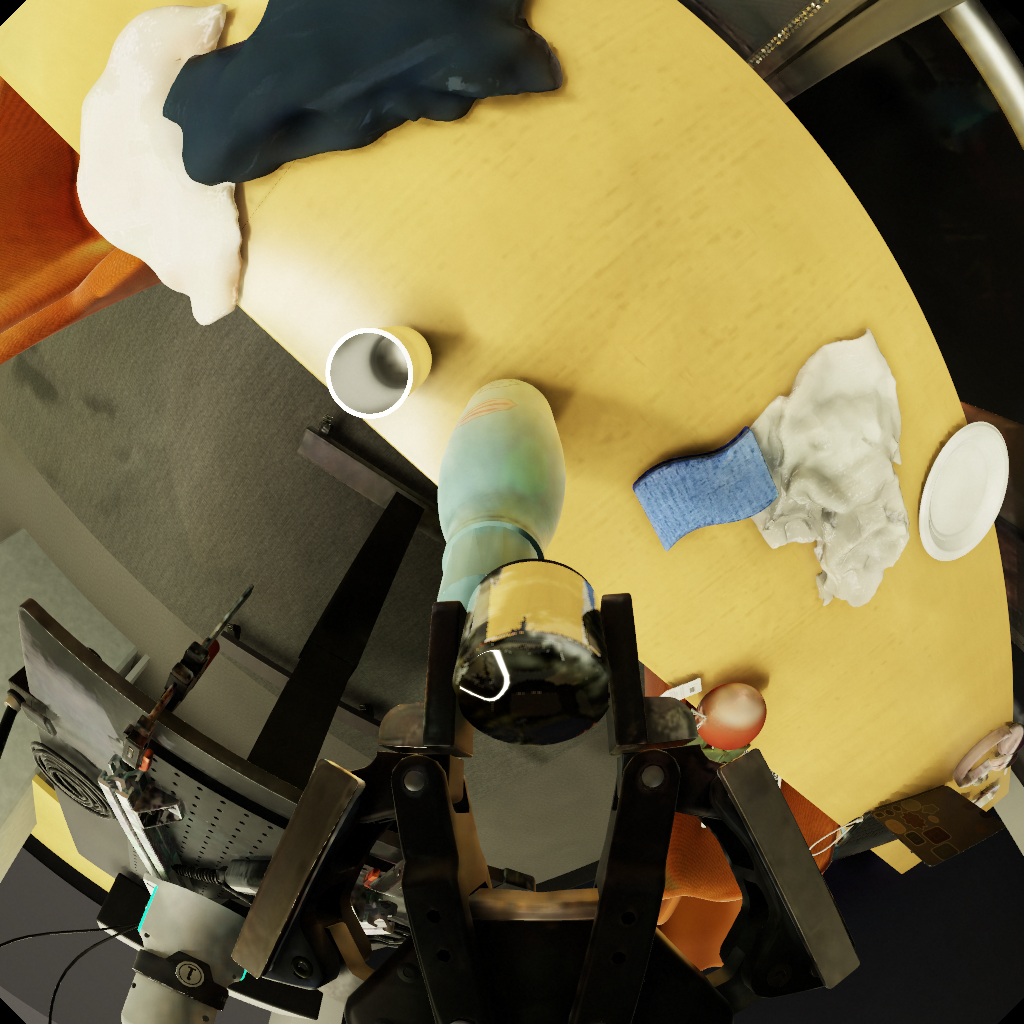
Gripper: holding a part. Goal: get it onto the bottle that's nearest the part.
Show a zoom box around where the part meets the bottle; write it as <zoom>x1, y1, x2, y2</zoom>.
<zoom>390, 460, 720, 790</zoom>
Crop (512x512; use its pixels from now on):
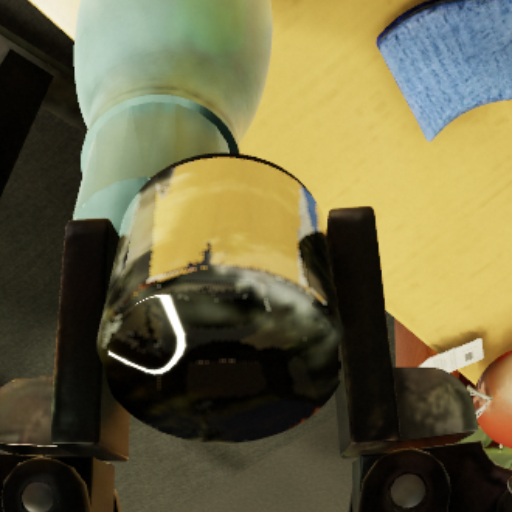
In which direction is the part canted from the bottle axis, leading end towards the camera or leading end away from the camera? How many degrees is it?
towards, 1°
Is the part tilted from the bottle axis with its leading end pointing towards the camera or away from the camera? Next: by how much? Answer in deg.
towards, 1°
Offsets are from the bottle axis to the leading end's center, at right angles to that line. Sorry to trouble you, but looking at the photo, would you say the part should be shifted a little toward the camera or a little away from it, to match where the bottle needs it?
away
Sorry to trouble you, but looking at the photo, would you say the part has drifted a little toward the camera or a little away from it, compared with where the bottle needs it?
toward
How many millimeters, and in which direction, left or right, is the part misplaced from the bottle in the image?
13 mm, right
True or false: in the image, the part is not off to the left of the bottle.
True
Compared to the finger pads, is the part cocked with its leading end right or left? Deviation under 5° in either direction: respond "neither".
neither
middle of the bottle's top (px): [153, 249]
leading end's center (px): [223, 237]
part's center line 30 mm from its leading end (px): [224, 356]
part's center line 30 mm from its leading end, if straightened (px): [228, 352]
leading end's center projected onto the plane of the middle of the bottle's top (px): [223, 230]
